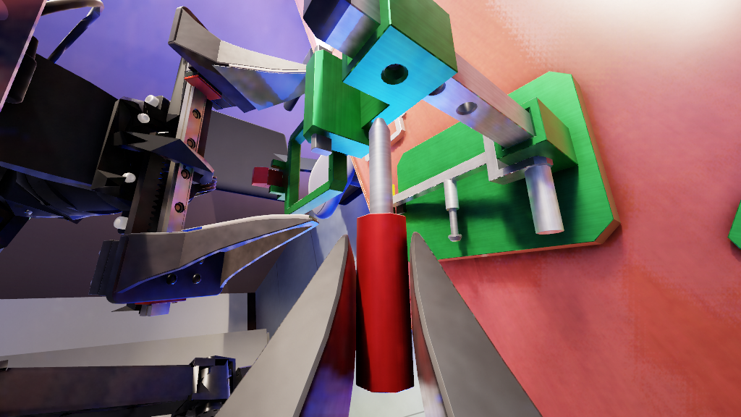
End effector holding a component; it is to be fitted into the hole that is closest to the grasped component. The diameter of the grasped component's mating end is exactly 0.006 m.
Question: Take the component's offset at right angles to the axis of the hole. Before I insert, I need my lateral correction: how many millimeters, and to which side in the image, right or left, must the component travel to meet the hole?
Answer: 5 mm, right

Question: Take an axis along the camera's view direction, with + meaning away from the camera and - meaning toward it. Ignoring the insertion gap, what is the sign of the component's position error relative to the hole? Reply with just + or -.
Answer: -
